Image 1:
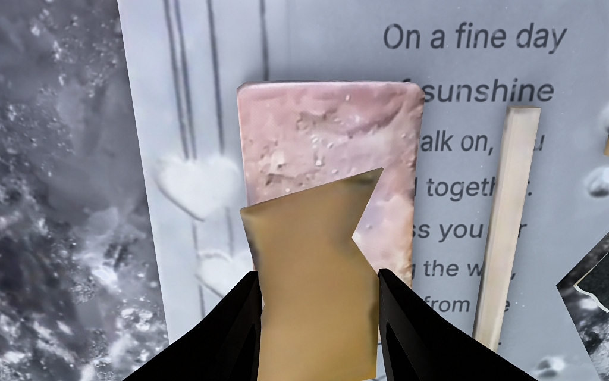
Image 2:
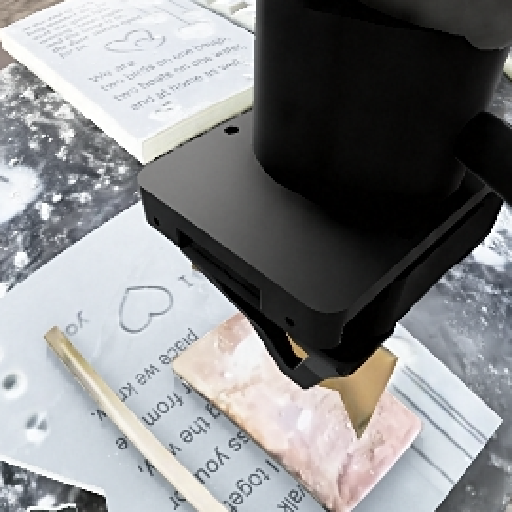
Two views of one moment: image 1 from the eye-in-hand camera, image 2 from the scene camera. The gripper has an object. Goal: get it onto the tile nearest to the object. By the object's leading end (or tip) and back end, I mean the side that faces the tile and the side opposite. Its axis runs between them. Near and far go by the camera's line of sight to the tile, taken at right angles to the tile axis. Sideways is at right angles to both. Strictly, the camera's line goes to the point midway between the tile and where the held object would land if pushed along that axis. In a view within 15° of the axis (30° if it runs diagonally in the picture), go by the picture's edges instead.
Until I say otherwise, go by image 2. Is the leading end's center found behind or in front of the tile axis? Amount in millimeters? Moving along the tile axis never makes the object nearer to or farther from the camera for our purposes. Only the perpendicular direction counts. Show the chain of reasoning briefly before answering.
Image 2: leading end at (331, 345), tile at (299, 394)
Image 1: leading end at (307, 285), tile at (334, 228)
Let g be the gap along the axis, d the offset away from image 2's camera, and s the offset to the right in image 2
s ≈ 3.8 mm
In image 2 it looks 24.4 mm out along the axis: 0.4 g + 0.92 d - 0.02 s = 24.4
In image 1 it looks -10.3 mm across the axis (right is positive): -0.98 d - 0.21 s = -10.3
Solving: g = 38.9 mm, d = 9.7 mm
Answer: Behind, 9.7 mm

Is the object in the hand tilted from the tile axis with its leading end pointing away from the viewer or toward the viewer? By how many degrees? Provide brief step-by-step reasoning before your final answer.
Leading end at (331, 345)
10 mm back along its center line: (340, 336)
If it were straight, that would be at (337, 334)
The difference has a component of 0.9 px toward the viewer
At about 2.12 px/mm, that's 0.9 / 2.12 = 0.4 mm
Its back end leans asin(0.4 / 10) = 2° that way, so its leading end points away from the viewer
Answer: Away, 2 deg
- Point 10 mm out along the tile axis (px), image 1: (335, 240)
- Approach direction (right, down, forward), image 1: [0.01, -0.34, 0.94]
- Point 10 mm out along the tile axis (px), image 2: (303, 386)
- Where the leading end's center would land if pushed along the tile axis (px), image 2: (314, 381)
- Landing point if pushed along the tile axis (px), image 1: (307, 228)
